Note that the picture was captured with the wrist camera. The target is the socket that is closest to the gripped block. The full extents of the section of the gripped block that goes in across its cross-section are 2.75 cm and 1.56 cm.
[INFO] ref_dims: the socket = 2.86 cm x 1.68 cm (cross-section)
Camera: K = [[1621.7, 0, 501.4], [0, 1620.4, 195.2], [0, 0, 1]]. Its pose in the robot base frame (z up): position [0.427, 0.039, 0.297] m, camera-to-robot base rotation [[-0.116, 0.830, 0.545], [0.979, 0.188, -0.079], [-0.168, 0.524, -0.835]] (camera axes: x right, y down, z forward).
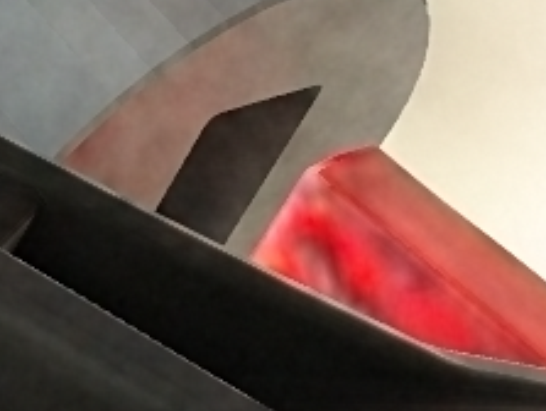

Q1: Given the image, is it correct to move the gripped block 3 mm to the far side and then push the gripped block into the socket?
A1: No. Swing the gripped block's back end 8° left and 4° to the near side, pivoting on its leading end. Roll it 12° counterclockwise, as seen from its back end. Then make that move, and slide it straight in.
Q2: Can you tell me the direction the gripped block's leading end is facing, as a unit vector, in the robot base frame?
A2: [-0.33, -0.88, -0.33]
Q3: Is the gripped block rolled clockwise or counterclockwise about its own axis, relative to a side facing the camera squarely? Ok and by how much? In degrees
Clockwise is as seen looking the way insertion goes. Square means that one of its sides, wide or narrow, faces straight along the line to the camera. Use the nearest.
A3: Counterclockwise, 27°
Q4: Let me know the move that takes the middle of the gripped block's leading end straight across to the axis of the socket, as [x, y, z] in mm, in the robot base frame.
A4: [2.1, -0.1, -1.5]
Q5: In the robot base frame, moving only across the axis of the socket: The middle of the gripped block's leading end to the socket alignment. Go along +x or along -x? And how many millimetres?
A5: +x, 2 mm
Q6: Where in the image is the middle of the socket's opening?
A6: [210, 197]
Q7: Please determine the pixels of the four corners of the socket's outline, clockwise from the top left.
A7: [210, 115], [326, 81], [211, 266], [96, 311]
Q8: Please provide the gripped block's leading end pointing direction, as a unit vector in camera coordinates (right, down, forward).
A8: [-0.77, -0.61, 0.17]
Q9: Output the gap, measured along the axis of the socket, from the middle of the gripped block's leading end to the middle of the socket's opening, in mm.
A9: 10 mm
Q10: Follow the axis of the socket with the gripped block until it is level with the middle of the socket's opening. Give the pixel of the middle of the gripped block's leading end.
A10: [207, 188]
